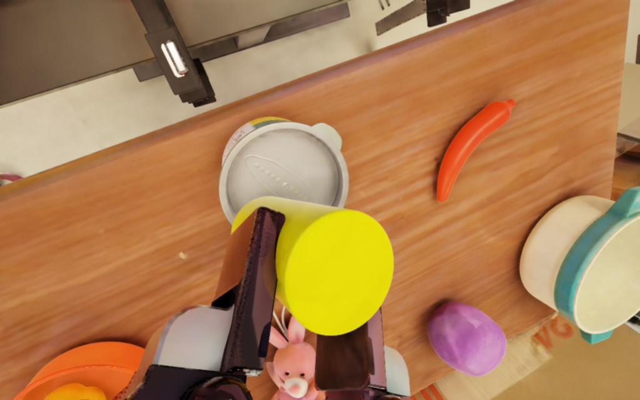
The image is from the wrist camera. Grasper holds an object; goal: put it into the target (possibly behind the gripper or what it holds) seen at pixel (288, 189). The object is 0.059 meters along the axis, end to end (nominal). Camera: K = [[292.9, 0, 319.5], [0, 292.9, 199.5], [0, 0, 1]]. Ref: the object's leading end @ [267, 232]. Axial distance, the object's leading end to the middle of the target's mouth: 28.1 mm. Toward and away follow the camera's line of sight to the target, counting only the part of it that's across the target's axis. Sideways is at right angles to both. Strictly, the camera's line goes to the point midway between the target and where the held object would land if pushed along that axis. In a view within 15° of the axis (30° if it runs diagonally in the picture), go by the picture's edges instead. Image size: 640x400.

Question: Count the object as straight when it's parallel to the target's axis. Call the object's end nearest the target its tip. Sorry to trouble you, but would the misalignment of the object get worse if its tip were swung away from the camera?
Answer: Yes
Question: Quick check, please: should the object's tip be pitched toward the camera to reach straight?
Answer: Yes
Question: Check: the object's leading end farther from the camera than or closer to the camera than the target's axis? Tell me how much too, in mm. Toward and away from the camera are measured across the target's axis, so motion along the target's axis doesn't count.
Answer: farther, 3 mm
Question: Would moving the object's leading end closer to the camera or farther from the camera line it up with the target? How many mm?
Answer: closer, 3 mm
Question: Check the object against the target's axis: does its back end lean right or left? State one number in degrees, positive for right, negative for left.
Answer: 15
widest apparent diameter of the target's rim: 118 px
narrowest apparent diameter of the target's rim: 111 px
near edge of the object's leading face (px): [250, 200]
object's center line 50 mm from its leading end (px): [325, 264]
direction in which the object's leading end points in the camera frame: [-0.46, -0.07, 0.89]
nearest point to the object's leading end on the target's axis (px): [301, 208]
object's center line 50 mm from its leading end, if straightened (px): [293, 312]
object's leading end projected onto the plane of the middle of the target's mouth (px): [260, 208]
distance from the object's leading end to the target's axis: 17 mm
